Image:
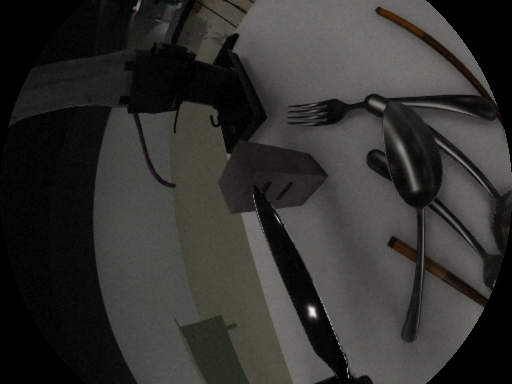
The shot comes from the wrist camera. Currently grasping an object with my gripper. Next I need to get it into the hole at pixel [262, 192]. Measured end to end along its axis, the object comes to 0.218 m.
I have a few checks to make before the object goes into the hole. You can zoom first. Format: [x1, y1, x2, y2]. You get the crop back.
[150, 110, 330, 290]
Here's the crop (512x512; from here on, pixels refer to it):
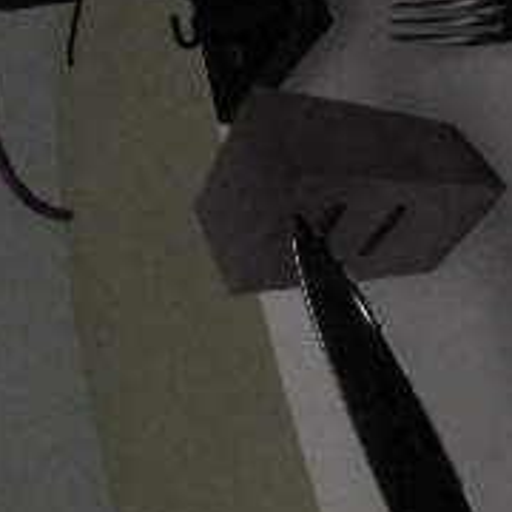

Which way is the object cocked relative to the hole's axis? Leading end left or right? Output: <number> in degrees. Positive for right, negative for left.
3

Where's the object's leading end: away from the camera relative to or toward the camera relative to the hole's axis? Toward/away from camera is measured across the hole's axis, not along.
Toward

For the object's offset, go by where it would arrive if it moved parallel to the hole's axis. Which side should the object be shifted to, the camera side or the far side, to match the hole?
The far side, 20 mm.

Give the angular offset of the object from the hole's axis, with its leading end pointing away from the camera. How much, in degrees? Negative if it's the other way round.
4

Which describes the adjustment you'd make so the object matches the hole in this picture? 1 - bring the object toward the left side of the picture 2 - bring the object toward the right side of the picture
2

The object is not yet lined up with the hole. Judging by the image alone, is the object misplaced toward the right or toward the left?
Toward the left

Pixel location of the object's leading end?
(293, 218)

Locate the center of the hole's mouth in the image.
(320, 233)

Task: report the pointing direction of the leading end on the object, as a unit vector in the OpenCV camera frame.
[-0.35, -0.74, 0.57]

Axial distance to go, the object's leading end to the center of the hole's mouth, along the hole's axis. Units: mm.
5 mm

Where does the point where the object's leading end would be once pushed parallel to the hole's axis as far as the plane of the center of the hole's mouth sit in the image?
(284, 200)

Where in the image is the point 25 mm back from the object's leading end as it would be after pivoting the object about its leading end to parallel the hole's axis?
(347, 316)
